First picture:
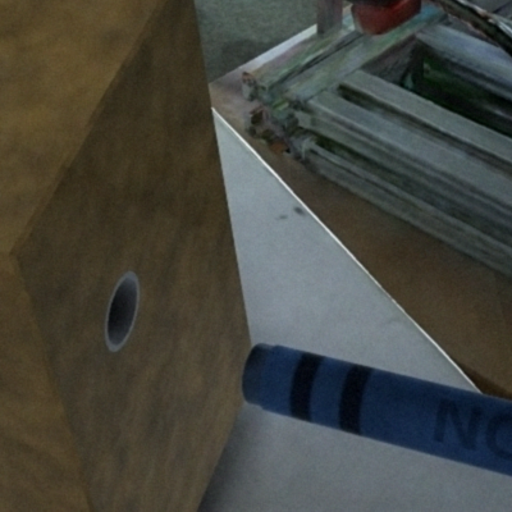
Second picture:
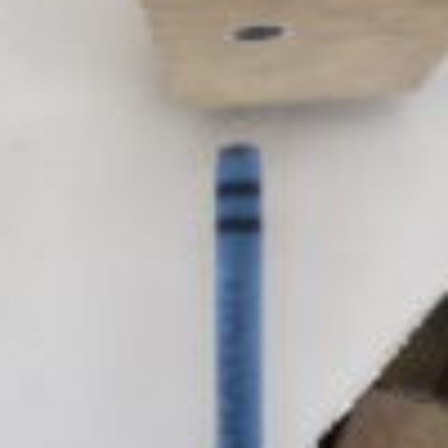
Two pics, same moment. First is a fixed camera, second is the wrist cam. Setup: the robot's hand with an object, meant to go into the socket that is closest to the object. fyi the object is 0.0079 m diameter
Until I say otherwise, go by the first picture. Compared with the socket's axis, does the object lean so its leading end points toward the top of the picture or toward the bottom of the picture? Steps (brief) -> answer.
Leading end at (251, 372)
20 mm back along its center line: (420, 415)
If it were straight, that would be at (421, 421)
The difference has a component of 5.3 px toward the top of the picture
At about 8.97 px/mm, that's 5.3 / 8.97 = 0.6 mm
Its tail end leans asin(0.6 / 20) = 2° that way, so its leading end points toward the bottom of the picture
Final answer: down

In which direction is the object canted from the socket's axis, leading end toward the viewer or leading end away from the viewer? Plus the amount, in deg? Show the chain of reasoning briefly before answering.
Leading end at (251, 372)
20 mm back along its center line: (420, 415)
If it were straight, that would be at (421, 421)
The difference has a component of 1.8 px toward the viewer
At about 1.59 px/mm, that's 1.8 / 1.59 = 1.1 mm
Its tail end leans asin(1.1 / 20) = 3° that way, so its leading end points away from the viewer
Final answer: 3° away

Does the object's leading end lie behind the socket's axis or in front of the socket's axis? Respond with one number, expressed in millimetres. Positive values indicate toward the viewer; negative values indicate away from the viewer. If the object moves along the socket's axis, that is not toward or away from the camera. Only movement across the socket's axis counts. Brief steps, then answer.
The first picture: leading end at (251, 372), socket at (122, 311)
The second picture: leading end at (238, 148), socket at (258, 33)
Let g be the gap along the axis, d the offset away from the first picture's camera, and s the offset downward in the first picture
s ≈ 2.9 mm
In the first picture it looks 16.6 mm out along the axis: 0.93 g + 0.36 d = 16.6
In the second picture it looks -3.5 mm across the axis (right is positive): 0.55 d - 0.84 s = -3.5
Solving: g = 18.6 mm, d = -1.9 mm
Final answer: 1.9

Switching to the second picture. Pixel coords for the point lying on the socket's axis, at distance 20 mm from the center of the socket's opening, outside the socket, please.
(259, 156)

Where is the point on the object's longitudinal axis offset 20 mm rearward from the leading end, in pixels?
(238, 267)

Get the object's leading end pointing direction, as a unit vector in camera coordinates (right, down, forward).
[-0.01, -1.00, -0.03]

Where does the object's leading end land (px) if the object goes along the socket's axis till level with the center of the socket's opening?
(237, 35)

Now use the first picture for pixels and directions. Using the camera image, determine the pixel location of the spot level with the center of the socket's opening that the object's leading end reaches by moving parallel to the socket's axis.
(111, 332)

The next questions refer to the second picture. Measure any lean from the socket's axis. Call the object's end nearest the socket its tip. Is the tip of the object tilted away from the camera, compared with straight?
Yes
